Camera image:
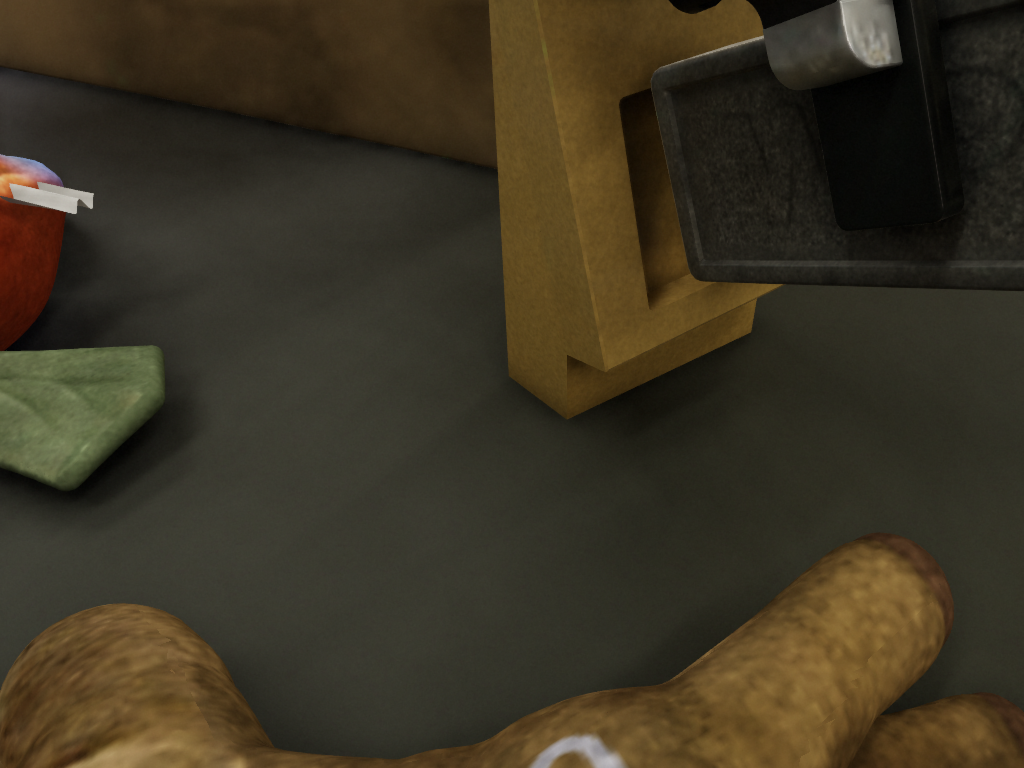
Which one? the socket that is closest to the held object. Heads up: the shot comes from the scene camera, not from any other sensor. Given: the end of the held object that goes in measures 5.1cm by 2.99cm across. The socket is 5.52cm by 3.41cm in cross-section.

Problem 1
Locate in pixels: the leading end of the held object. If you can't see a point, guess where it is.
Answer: (709, 164)
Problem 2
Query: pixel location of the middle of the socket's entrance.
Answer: (685, 191)
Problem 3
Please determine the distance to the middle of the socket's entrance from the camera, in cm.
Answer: 23.0 cm
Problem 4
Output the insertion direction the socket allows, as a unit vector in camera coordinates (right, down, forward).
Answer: [-0.50, -0.28, 0.82]
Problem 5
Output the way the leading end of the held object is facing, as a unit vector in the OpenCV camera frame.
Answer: [-0.53, -0.13, 0.84]
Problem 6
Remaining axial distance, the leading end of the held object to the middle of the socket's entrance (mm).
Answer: 8 mm
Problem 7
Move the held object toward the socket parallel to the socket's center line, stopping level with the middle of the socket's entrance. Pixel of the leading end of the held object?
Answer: (686, 162)
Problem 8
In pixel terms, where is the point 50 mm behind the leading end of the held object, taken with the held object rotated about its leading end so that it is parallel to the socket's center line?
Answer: (882, 182)
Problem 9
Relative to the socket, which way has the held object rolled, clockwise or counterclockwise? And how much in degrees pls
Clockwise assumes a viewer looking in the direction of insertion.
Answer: clockwise, 1°
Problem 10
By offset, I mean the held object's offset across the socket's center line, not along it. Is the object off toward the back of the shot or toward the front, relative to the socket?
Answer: Toward the front
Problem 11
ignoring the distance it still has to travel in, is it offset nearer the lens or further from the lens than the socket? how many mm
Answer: nearer the lens, 1 mm
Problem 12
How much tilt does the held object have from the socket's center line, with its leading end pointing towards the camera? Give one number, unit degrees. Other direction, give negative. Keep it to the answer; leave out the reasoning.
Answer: 1
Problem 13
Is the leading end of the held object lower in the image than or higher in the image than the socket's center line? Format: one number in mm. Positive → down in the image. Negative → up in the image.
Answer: -7
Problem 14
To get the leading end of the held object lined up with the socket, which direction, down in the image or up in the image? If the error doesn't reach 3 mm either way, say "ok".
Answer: down
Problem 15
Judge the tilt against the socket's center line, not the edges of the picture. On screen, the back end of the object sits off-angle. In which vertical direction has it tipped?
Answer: Up
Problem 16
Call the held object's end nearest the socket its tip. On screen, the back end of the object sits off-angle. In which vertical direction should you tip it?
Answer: Down
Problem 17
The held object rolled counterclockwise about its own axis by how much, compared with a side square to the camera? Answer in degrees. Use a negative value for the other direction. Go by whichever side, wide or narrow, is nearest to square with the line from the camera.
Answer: 11
